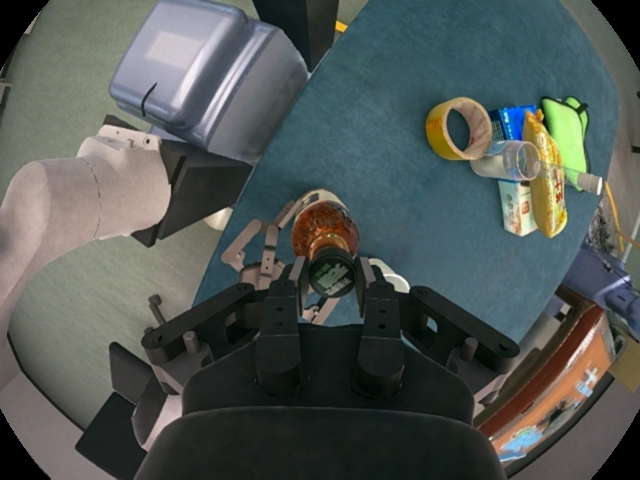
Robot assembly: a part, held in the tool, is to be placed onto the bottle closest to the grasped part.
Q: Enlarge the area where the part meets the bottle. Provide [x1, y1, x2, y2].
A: [280, 210, 380, 310]
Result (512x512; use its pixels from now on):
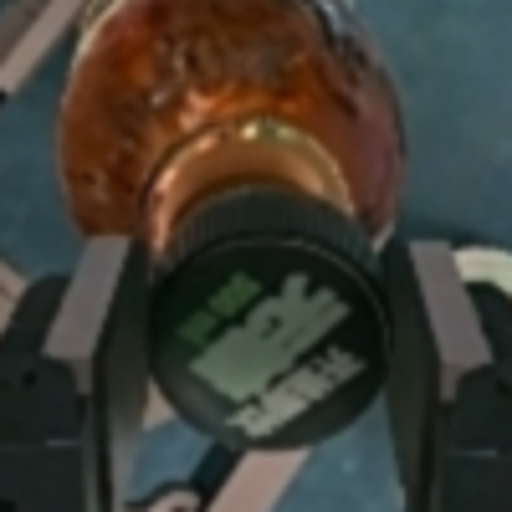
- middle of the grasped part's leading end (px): (268,295)
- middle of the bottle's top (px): (250,255)
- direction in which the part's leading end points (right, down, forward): [0.06, -0.29, 0.95]
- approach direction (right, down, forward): [-0.01, -0.28, 0.96]
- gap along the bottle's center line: 14.3 mm
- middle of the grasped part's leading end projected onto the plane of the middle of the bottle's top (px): (262,256)

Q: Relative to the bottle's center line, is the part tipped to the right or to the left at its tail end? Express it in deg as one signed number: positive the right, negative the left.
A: -4

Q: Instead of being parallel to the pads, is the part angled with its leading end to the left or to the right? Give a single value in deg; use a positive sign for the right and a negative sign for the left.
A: 0

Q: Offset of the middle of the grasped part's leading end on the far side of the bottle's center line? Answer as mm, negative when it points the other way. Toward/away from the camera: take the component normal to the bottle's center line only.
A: 0.4

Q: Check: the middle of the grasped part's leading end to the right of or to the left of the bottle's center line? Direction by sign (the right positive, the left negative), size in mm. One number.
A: 1.7

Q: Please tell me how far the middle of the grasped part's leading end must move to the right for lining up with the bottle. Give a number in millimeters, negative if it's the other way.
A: -1.7
